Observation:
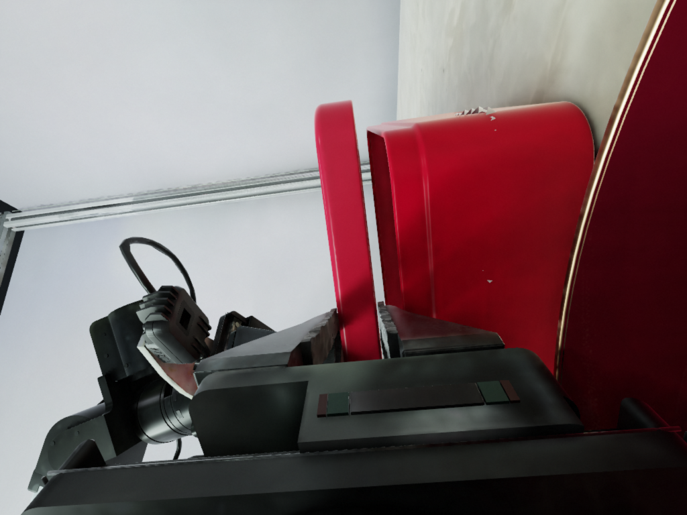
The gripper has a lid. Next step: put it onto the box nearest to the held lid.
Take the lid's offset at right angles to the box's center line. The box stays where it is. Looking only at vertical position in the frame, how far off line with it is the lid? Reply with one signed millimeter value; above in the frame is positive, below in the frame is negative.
+1.7 mm
